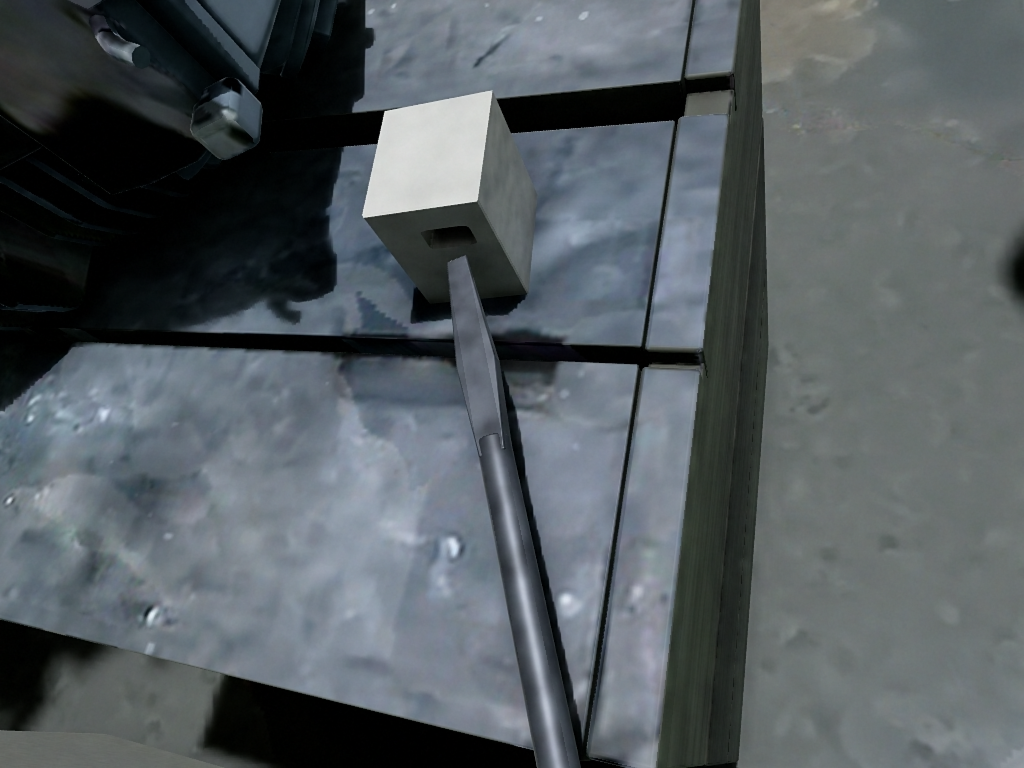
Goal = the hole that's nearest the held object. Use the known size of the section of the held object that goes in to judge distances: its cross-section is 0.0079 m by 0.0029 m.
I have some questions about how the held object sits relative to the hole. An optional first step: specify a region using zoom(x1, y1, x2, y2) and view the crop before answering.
zoom(390, 190, 570, 370)
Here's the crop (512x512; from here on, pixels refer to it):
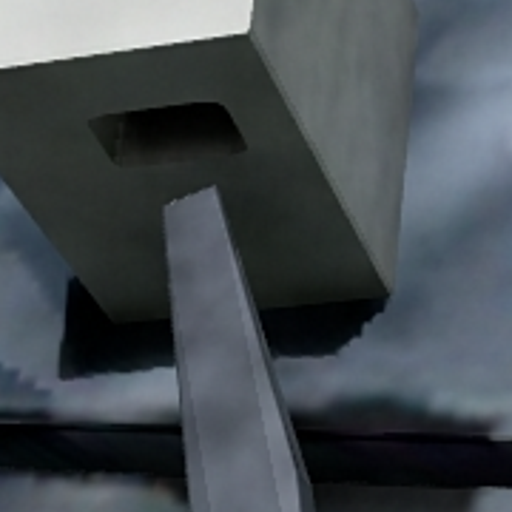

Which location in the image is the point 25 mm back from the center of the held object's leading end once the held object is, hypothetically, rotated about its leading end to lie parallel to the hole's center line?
[151, 465]

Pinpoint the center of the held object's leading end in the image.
[189, 197]

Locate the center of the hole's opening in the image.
[167, 135]

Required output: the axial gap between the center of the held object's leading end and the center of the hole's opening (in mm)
4.2 mm

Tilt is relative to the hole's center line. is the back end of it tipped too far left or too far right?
right

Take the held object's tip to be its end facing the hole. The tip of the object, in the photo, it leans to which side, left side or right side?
left

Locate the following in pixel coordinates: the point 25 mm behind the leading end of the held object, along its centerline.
[239, 445]

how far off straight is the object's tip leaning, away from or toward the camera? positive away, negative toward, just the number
+8.2°

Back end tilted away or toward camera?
toward

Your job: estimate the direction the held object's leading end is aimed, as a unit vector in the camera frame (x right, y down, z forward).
[-0.19, -0.84, 0.50]

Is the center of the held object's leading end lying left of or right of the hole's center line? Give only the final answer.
right

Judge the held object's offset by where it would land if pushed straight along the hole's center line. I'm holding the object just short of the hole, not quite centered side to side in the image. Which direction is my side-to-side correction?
Leftward.

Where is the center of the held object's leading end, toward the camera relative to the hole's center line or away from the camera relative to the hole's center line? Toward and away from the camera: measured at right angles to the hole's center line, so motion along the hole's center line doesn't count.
away

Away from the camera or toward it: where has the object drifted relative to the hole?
Away from it

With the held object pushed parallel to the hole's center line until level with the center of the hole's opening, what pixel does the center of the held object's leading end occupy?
[195, 156]

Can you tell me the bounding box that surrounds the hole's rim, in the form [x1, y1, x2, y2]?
[82, 99, 252, 169]

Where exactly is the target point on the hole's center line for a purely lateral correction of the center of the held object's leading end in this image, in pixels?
[161, 177]

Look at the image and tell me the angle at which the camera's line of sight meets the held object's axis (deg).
49.5°
